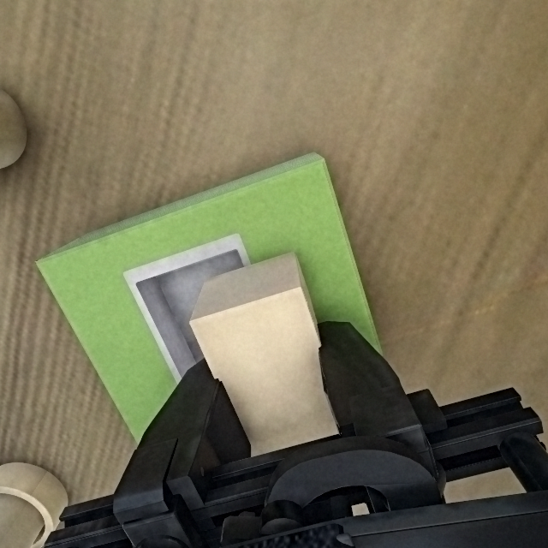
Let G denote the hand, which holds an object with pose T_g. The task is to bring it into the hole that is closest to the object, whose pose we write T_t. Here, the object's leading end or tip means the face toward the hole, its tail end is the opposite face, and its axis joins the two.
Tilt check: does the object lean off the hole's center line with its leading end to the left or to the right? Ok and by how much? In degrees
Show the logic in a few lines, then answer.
Leading end at (281, 349)
20 mm back along its center line: (282, 385)
If it were straight, that would be at (281, 384)
The difference has a component of 1.1 px to the right
At about 3.46 px/mm, that's 1.1 / 3.46 = 0.3 mm
Its tail end leans asin(0.3 / 20) = 1° that way, so its leading end points to the left
Final answer: left, 1°

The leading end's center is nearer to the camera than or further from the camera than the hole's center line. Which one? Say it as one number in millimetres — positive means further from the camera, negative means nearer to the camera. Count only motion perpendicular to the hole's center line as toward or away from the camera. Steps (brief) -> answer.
Leading end at (281, 349), hole at (225, 356)
Gap along the axis ≈ 1.3 mm
Pushed straight in, it lands at (281, 347)
Its miss has a component of 15.1 px nearer to the camera
Scale that way ≈ 2.6 px/mm
Offset = 15.1 / 2.6 = 5.8 mm
Final answer: -5.8

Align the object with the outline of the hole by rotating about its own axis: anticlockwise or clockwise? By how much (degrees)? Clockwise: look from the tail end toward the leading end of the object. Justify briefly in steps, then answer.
Across its leading end, its midline runs from (239, 361) to (323, 337)
Matched to the hole, that would run from (239, 362) to (323, 336)
So it's rolled about 1° clockwise
Final answer: anticlockwise, 1°
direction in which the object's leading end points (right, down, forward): [0.00, -0.34, 0.94]
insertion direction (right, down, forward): [0.01, -0.33, 0.94]
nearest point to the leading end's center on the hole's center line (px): (224, 358)
